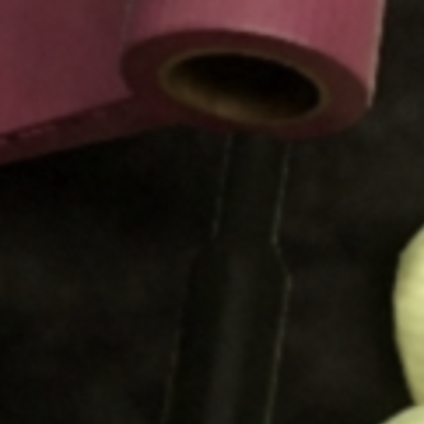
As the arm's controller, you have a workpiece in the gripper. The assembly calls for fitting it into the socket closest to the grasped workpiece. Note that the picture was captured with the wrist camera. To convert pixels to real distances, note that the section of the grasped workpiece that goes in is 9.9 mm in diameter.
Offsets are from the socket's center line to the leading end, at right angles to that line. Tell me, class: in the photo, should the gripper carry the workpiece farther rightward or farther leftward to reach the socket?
It should carry it farther leftward.
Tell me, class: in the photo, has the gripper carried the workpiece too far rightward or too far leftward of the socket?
It has carried it too far rightward.
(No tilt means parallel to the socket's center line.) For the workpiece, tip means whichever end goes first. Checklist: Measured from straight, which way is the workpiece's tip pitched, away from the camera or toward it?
The tip is pitched 8° toward the camera.
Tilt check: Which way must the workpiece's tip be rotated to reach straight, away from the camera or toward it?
The tip must be rotated 8° away from the camera.
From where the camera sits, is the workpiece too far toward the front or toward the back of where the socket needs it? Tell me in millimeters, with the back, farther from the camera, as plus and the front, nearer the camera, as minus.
+1 mm
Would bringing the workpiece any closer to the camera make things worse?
No
